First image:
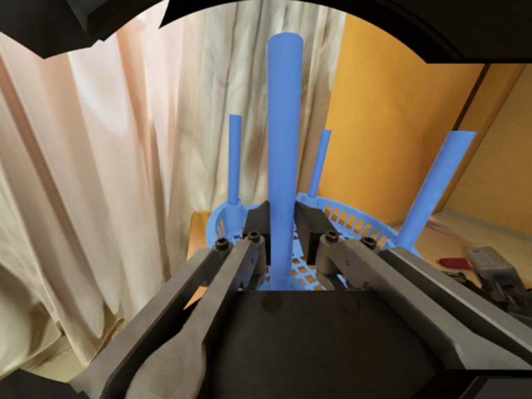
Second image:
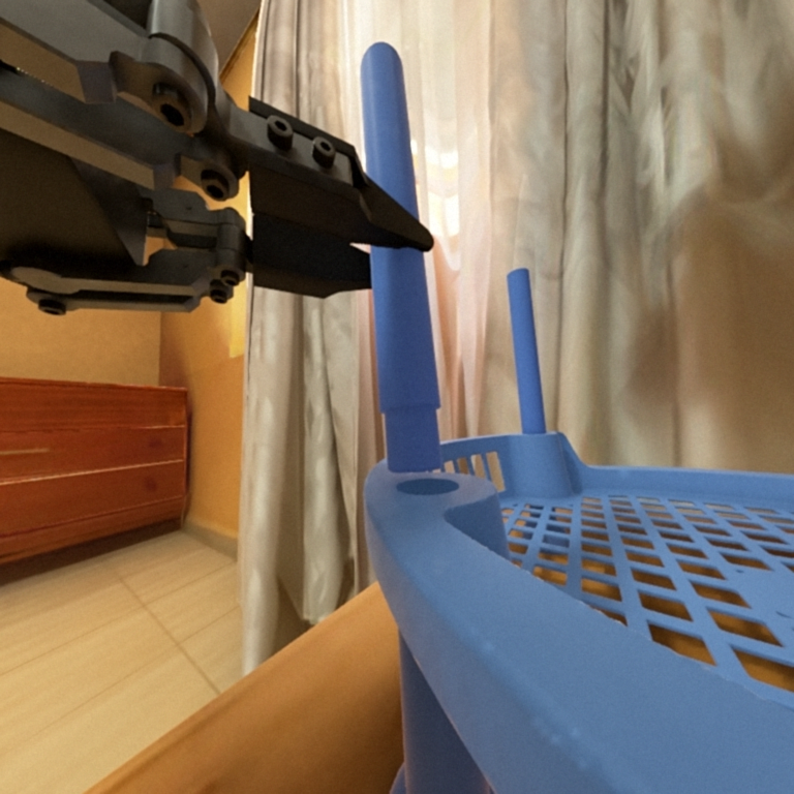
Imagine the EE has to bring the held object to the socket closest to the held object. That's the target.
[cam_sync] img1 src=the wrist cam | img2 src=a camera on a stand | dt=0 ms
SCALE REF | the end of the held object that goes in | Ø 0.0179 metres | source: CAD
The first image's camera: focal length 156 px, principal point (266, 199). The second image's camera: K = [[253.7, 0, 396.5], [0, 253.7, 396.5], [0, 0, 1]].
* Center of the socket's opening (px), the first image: (286, 290)
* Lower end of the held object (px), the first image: (279, 286)
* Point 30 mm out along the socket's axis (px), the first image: (291, 266)
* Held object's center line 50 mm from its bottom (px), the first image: (280, 242)
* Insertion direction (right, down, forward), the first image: [-0.10, 0.92, 0.37]
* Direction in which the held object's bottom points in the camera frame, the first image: [0.01, 0.94, 0.33]
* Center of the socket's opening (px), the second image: (427, 485)
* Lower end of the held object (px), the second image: (415, 470)
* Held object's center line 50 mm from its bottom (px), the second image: (403, 330)
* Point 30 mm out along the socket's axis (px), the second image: (420, 386)
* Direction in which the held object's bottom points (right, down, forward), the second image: [0.07, 0.97, -0.22]
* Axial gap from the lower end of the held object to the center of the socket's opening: 3 mm
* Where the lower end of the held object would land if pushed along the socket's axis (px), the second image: (415, 481)
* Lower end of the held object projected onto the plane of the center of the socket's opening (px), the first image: (279, 288)
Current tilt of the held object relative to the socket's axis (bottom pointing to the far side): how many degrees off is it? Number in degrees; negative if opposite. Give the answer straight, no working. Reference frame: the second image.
-7
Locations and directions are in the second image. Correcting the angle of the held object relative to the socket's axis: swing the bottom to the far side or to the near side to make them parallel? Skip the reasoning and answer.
Far side
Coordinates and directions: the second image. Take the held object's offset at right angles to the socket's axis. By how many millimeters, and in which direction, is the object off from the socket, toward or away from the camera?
6 mm away from the camera
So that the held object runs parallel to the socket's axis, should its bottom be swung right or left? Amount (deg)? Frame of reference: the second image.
Left, 2°
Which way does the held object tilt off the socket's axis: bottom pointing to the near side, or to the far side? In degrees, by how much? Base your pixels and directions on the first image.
Near side, 1°
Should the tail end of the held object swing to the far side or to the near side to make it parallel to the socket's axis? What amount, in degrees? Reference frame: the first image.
Near side, 1°
